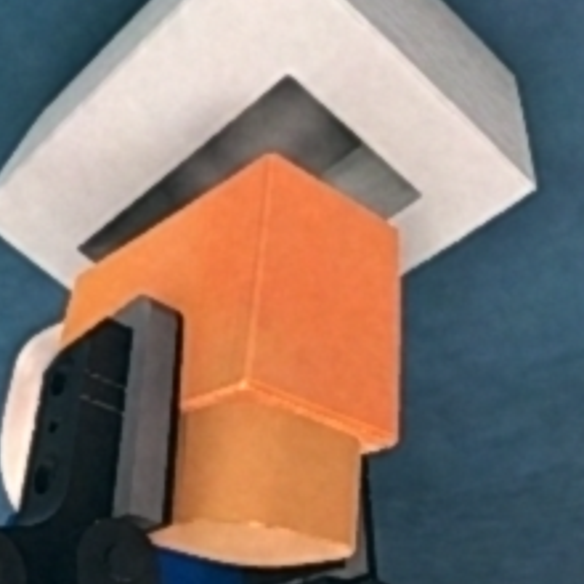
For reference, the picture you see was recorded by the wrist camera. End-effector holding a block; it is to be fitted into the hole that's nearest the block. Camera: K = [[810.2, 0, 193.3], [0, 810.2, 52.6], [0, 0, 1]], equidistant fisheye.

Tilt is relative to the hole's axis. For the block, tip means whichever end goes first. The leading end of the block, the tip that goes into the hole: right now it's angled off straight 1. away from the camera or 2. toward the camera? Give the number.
2

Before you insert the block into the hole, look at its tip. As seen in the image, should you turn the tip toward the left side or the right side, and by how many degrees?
The right side, 7 degrees

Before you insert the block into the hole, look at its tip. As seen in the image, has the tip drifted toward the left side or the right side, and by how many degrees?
The left side, 7 degrees

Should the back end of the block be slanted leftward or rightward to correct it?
It should be slanted leftward.
